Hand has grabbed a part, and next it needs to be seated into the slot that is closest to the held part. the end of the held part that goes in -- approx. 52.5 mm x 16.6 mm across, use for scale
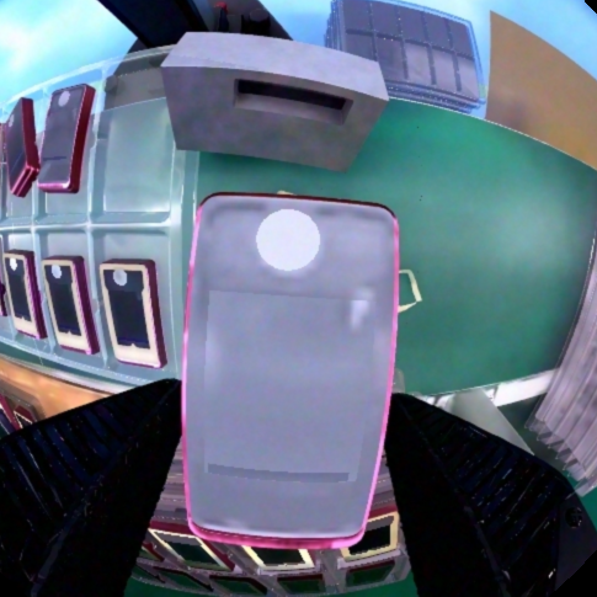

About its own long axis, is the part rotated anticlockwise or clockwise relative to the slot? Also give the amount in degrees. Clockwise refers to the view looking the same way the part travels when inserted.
8.8° anticlockwise

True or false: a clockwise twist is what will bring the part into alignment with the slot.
True

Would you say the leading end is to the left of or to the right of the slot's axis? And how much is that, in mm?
5 mm right

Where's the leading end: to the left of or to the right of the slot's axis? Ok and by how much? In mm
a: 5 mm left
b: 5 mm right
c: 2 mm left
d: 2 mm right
b

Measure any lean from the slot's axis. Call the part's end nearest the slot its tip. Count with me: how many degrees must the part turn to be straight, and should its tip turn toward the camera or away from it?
9.7 degrees, away from the camera.

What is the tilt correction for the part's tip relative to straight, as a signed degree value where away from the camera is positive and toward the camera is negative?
+9.7°

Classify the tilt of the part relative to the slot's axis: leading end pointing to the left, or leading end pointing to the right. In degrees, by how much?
0.7° left

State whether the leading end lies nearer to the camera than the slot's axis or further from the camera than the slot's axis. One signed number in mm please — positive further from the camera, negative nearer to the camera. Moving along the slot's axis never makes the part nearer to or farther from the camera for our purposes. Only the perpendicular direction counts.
-14

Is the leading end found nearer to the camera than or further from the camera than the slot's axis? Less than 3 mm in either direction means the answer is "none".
nearer

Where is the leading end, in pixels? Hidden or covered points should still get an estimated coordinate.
(298, 205)

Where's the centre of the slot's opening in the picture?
(291, 101)

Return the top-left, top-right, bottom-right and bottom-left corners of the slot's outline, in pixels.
(234, 78), (354, 100), (342, 126), (232, 107)

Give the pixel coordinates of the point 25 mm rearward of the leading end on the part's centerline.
(292, 295)

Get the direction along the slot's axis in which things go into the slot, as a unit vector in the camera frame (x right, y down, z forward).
[0.07, -0.96, 0.28]

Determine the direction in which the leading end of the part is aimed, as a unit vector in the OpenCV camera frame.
[0.07, -0.99, 0.11]

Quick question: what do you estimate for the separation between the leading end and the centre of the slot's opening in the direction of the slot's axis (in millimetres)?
66

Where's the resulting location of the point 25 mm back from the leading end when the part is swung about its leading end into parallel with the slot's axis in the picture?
(292, 292)

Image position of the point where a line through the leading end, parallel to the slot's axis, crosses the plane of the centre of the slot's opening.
(307, 77)
